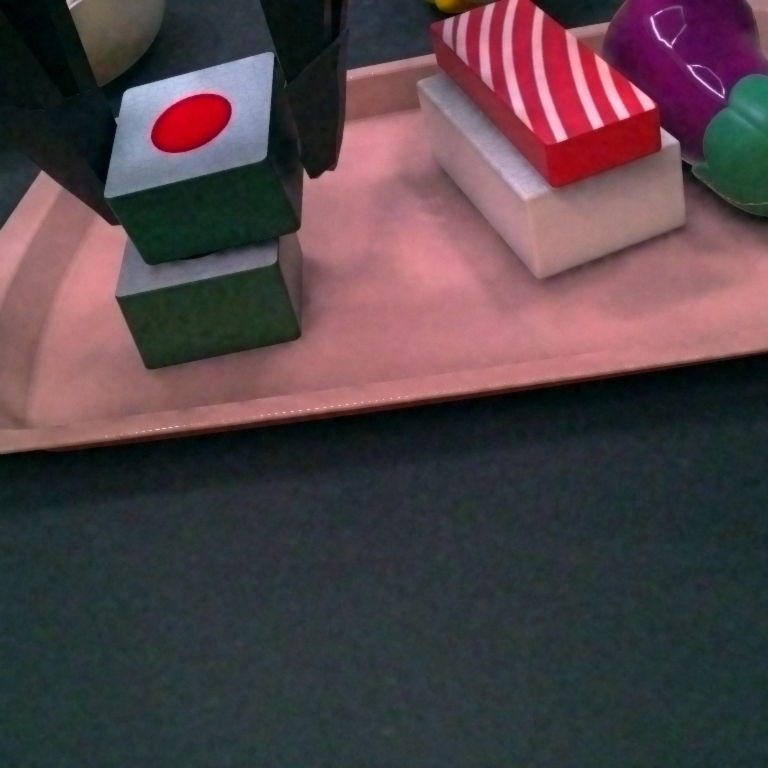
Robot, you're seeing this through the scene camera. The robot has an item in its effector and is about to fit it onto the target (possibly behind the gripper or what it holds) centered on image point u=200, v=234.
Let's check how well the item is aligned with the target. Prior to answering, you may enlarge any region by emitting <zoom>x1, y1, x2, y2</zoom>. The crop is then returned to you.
<zoom>30, 0, 380, 350</zoom>
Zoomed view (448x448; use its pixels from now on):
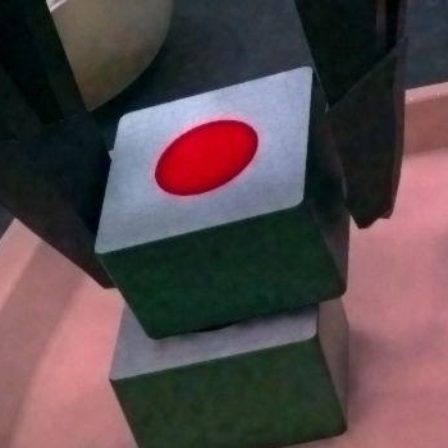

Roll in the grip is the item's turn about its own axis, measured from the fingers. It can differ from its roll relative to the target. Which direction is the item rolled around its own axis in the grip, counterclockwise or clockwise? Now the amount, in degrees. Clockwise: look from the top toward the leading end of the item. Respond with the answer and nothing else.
0°

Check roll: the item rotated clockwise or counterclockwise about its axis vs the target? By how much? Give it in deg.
5° clockwise

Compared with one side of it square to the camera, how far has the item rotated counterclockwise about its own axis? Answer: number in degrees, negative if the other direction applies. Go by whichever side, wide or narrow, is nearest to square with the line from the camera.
-22

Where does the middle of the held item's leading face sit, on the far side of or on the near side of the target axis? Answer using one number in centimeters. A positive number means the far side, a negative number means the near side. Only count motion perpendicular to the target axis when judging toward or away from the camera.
+0.5

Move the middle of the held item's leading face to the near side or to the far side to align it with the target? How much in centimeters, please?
0.5 cm to the near side

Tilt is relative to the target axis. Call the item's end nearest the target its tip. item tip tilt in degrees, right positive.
7

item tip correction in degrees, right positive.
-7

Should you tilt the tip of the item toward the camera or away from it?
toward

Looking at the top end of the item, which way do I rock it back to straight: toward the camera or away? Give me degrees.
Away from the camera, 10°

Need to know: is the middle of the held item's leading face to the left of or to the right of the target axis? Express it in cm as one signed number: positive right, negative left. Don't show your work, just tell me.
+0.9

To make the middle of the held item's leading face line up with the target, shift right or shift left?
left
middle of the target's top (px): (218, 300)
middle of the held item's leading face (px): (253, 247)
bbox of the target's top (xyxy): [104, 226, 322, 381]
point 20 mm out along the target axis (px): (182, 201)
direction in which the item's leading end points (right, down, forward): [0.29, 0.61, 0.74]
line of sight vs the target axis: 61°
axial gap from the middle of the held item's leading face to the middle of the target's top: 0.5 cm
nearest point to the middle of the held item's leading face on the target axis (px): (209, 276)
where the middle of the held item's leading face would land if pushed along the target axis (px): (262, 272)
